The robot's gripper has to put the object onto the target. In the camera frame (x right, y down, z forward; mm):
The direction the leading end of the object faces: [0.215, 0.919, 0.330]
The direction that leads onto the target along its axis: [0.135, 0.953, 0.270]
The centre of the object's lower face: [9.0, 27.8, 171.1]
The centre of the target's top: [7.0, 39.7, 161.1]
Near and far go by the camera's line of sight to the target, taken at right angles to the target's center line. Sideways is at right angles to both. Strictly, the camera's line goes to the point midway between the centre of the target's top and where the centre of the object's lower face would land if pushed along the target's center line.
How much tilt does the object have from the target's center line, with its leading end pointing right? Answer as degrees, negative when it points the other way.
4.7
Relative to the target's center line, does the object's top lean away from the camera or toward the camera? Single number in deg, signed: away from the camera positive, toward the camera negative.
-3.8
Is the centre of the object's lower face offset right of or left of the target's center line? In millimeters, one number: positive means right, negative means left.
3.4
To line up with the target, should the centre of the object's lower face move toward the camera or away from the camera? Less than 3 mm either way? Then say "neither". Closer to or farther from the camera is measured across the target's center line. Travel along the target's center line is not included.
toward
